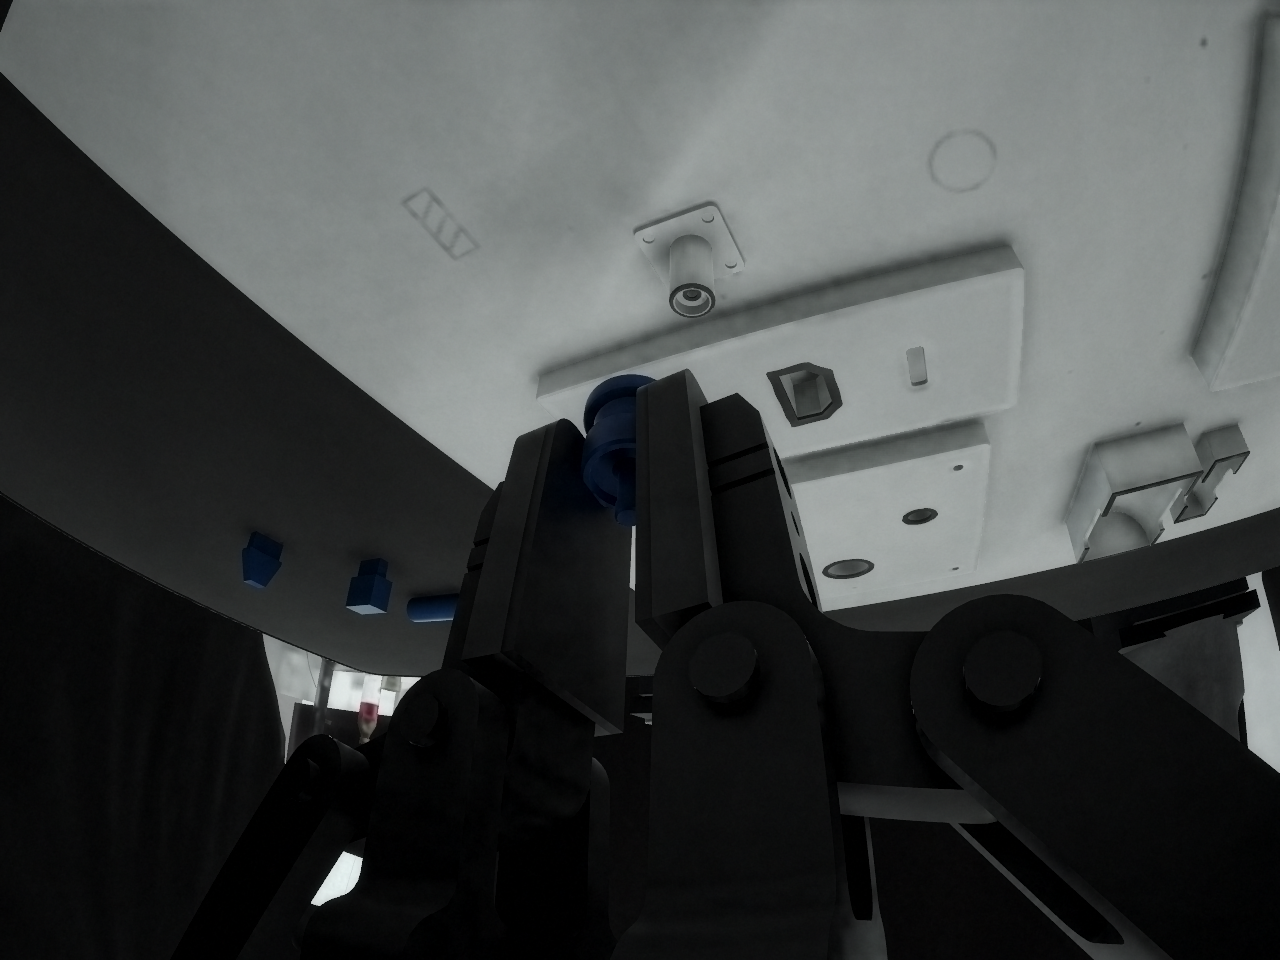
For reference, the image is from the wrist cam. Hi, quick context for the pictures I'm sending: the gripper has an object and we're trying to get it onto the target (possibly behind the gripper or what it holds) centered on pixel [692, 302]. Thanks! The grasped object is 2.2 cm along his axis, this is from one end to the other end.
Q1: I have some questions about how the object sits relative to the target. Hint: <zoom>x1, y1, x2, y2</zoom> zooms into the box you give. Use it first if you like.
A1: <zoom>450, 210, 860, 620</zoom>
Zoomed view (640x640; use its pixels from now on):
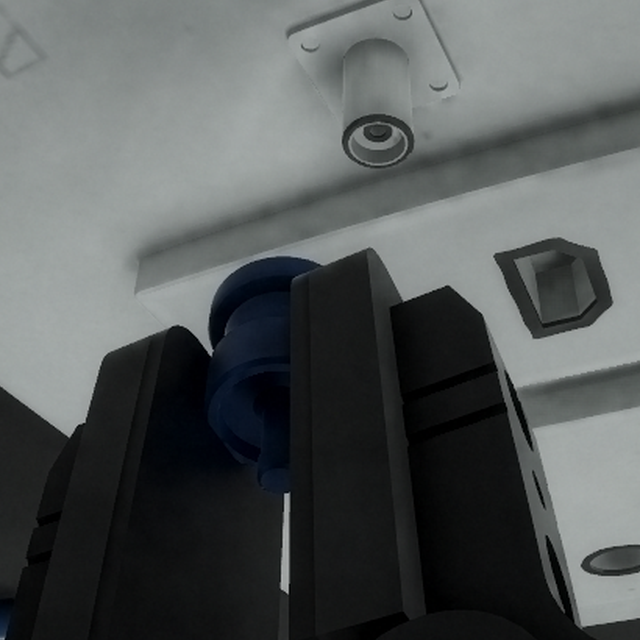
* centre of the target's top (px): [378, 144]
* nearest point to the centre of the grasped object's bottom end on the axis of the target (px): [382, 322]
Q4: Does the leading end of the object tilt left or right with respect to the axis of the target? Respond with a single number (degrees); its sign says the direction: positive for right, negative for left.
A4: -1
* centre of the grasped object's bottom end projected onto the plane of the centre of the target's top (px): [295, 137]
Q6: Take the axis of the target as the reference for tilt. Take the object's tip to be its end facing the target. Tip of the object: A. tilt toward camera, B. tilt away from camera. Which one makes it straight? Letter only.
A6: A
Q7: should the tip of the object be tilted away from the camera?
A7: no
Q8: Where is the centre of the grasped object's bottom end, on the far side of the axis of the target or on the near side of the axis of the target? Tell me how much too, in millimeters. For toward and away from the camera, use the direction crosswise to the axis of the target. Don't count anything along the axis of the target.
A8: near side, 0.8 mm
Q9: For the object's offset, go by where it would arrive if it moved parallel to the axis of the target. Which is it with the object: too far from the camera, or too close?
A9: Too close to the camera, 0.8 mm.
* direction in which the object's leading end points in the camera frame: [0.02, -0.68, 0.74]
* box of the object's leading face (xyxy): [211, 253, 359, 372]
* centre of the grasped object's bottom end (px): [284, 315]
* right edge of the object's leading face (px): [359, 316]
